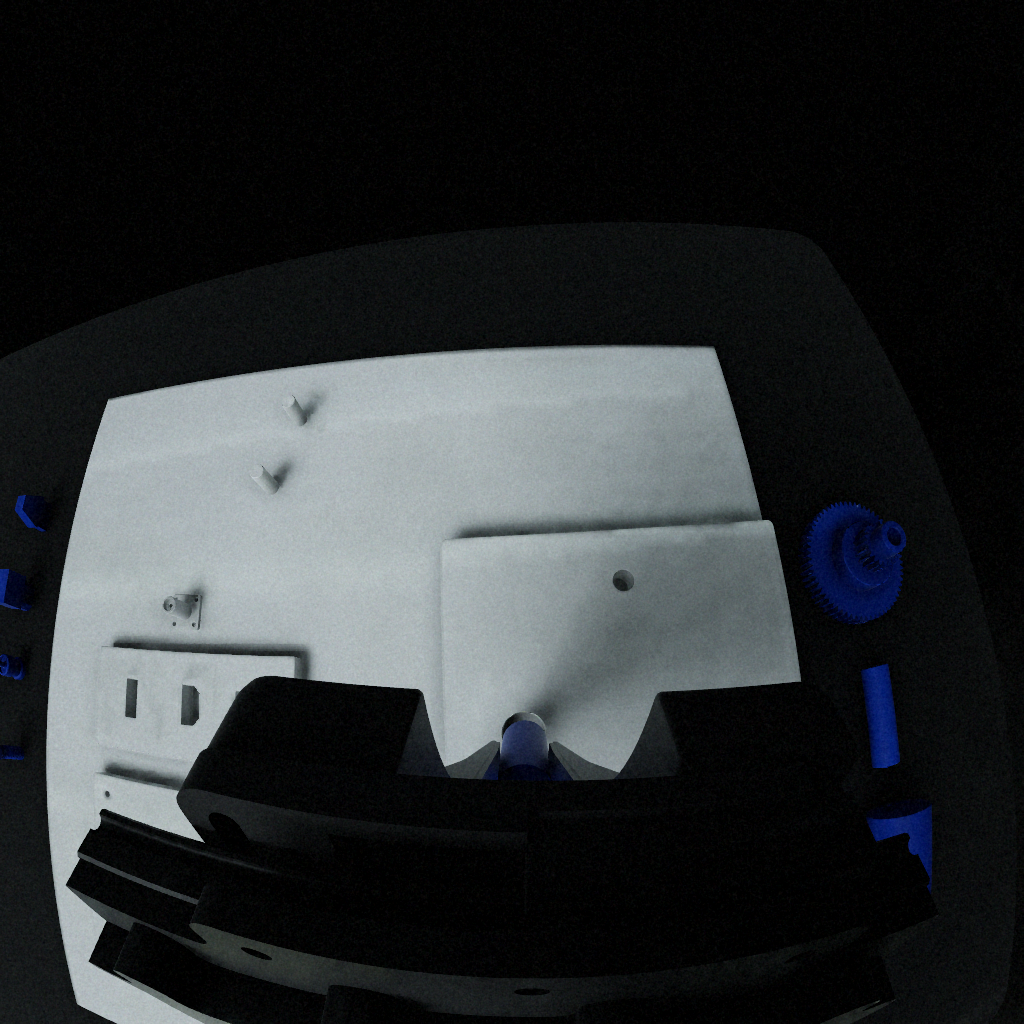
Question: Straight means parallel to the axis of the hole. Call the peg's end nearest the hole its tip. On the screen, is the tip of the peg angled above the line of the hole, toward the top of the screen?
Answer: Yes
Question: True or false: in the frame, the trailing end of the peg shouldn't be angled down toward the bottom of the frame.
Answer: True
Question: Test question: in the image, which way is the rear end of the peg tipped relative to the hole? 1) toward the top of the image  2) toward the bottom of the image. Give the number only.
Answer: 2
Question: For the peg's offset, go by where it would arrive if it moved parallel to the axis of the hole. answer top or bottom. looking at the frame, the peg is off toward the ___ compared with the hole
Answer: bottom
